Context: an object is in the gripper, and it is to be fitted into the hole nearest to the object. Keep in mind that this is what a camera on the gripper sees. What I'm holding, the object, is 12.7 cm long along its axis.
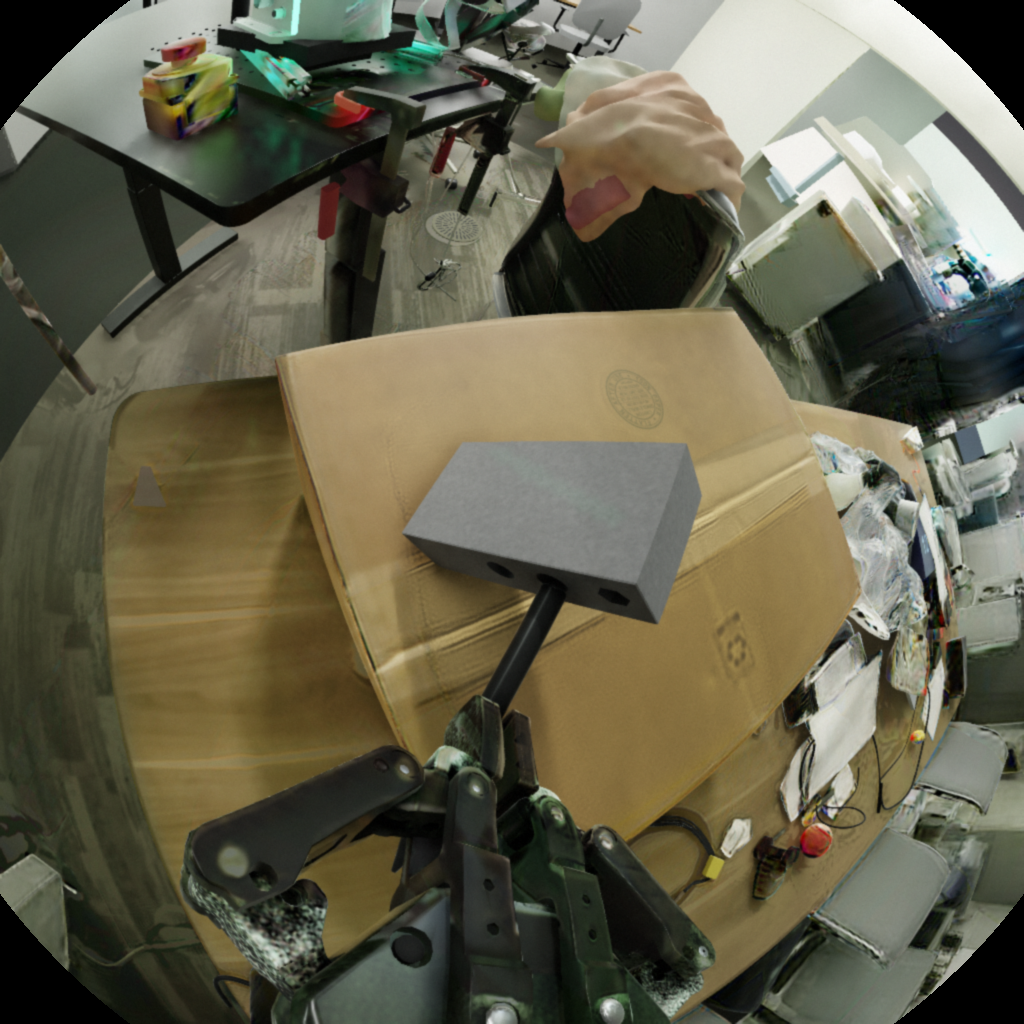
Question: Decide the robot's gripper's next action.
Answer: Tilt the object's back end 3 deg to the near side, pivoting on its leading end. Move the object 2.0 mm left and 1.6 mm to the near side. Then push it straight in.
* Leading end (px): (555, 588)
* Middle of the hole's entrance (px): (552, 582)
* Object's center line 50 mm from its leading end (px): (492, 707)
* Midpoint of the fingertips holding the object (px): (485, 719)
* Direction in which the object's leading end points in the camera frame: [0.47, -0.81, 0.34]
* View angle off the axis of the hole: 72 deg
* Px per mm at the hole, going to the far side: 0.8
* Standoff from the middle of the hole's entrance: 0.7 mm
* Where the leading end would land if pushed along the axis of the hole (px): (556, 586)
